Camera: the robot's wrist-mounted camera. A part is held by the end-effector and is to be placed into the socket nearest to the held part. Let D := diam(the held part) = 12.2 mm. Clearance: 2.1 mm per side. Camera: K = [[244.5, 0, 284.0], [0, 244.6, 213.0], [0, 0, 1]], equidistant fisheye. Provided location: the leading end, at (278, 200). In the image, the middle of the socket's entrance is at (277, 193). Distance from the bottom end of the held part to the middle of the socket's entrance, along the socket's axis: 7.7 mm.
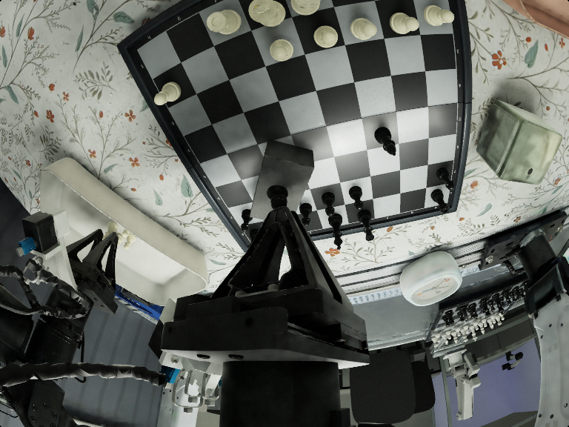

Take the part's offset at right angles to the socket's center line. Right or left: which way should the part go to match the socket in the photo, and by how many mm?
Left, 1.7 mm
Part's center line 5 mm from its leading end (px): (279, 205)
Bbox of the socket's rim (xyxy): [266, 185, 288, 201]
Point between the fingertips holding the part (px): (281, 214)
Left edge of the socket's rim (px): (266, 192)
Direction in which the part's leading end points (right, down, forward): [-0.04, -0.74, 0.67]
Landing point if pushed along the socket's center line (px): (279, 193)
